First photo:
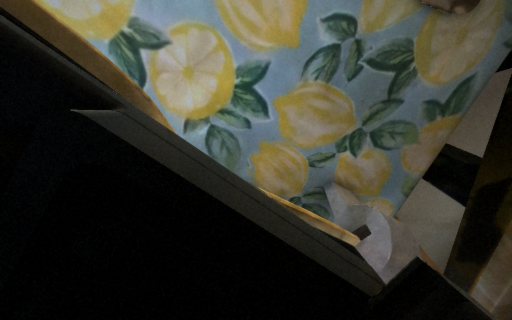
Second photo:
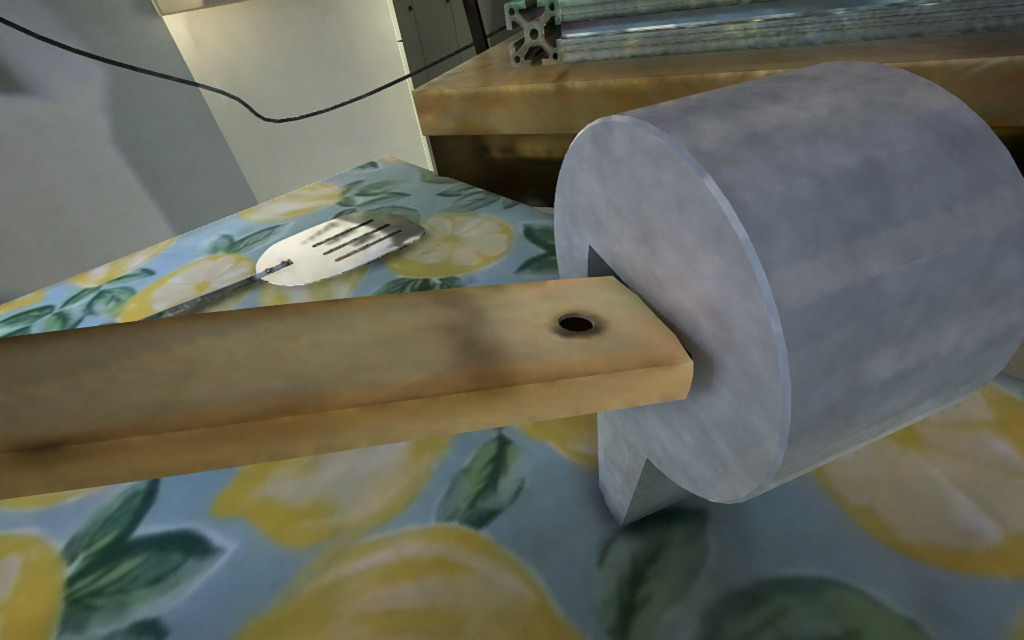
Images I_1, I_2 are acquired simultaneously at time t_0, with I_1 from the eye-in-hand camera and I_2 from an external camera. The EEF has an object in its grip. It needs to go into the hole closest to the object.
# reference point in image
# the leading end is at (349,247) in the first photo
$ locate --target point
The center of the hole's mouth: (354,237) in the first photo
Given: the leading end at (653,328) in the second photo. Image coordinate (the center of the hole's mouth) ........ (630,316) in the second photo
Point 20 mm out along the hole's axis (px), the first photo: (339,231)
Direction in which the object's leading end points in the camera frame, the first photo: [0.75, 0.44, 0.49]
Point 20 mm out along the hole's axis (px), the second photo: (524,353)
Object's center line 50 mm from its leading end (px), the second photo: (305,368)
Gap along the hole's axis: 0.16 cm
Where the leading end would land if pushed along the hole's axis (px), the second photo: (662,324)
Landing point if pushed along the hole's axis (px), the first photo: (350,247)
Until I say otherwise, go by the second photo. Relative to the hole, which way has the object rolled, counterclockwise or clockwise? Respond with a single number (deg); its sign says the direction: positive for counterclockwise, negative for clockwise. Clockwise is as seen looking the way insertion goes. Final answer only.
+11
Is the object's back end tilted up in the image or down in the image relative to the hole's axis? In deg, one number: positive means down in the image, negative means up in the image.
-12
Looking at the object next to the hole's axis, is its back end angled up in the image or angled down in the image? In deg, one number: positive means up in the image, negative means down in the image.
+12
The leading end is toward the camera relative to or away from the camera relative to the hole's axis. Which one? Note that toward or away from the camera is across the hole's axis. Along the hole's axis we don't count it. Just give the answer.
Toward
